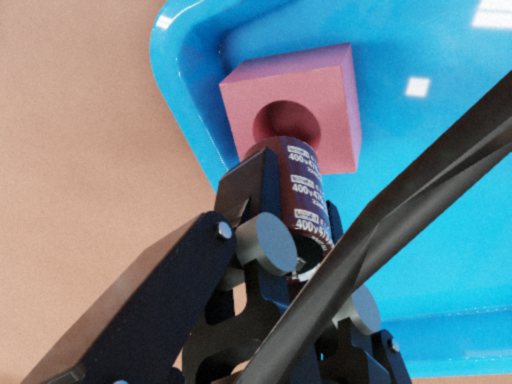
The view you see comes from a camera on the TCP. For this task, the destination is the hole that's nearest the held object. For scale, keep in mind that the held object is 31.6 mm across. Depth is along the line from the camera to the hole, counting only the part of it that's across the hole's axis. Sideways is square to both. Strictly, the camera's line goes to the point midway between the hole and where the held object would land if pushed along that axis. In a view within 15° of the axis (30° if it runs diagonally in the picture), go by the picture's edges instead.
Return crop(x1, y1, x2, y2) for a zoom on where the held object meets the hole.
crop(190, 60, 390, 260)
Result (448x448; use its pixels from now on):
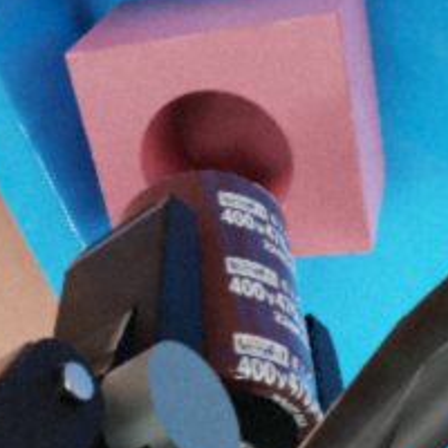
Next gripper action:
Swing the held object's rear end 20° to the left and 6° nearer to the camera, pivoting on its leading end. Move the held object 4 mm to the left and 2 mm further from the camera. Then slide it straight in.
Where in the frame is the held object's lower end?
x=200, y=237
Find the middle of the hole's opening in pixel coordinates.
x=215, y=164
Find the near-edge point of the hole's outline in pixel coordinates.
x=247, y=98
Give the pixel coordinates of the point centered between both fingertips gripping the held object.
x=204, y=295
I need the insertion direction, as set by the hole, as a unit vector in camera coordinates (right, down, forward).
[0.27, -0.52, 0.81]
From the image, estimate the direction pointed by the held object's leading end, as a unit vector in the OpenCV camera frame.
[-0.02, -0.70, 0.71]
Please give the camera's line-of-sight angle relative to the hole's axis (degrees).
27°
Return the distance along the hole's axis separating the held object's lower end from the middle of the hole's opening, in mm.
32 mm
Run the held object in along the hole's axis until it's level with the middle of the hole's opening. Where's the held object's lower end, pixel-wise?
x=234, y=165
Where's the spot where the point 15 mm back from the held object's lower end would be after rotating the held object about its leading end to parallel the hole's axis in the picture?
x=180, y=278
